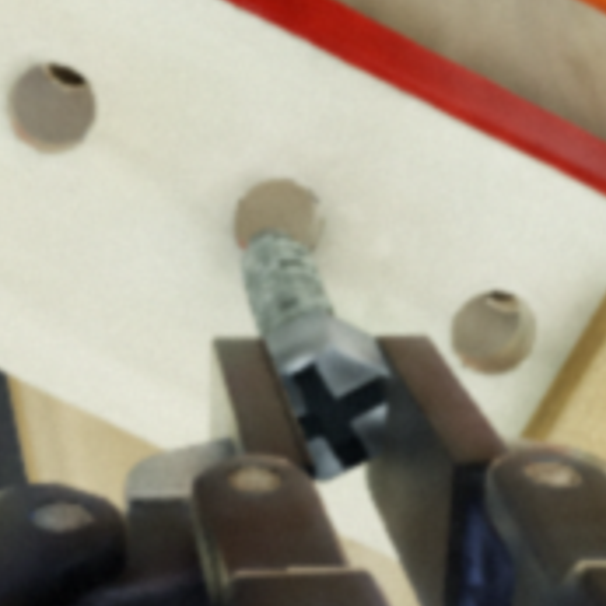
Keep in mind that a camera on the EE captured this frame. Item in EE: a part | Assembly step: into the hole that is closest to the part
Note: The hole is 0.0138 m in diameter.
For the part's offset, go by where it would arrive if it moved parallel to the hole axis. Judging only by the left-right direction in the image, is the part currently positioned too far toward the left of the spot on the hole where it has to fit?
Yes
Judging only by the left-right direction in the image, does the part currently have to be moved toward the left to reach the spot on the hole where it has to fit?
No
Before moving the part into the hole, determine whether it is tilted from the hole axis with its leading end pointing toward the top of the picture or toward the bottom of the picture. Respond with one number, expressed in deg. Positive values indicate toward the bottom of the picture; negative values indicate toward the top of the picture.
-12
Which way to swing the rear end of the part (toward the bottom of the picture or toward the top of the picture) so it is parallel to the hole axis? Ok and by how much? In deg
Up, 12 degrees
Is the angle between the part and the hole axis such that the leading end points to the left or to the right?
Left
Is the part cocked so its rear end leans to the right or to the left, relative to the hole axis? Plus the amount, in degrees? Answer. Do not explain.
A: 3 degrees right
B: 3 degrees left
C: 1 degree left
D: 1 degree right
A
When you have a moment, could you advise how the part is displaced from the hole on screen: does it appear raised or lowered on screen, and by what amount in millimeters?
Lowered, 2.7 mm
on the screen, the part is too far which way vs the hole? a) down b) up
a
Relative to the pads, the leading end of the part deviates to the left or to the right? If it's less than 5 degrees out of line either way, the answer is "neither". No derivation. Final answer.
neither
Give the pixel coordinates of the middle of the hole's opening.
[278, 223]
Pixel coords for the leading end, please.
[269, 247]
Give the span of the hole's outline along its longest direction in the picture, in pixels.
88 px
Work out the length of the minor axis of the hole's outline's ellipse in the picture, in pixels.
84 px
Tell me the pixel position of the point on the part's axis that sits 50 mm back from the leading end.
[326, 411]
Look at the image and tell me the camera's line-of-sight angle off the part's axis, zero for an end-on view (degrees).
25 degrees
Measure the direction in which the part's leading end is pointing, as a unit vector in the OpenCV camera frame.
[-0.04, -0.41, 0.91]
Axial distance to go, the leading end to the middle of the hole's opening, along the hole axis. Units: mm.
Unclear from nearly end-on: roughly 0 to 9 mm. A look from the side would settle it.
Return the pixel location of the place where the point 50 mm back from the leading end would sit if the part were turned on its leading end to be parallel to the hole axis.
[310, 331]
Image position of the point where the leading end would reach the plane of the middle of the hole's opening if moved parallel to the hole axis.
[266, 239]
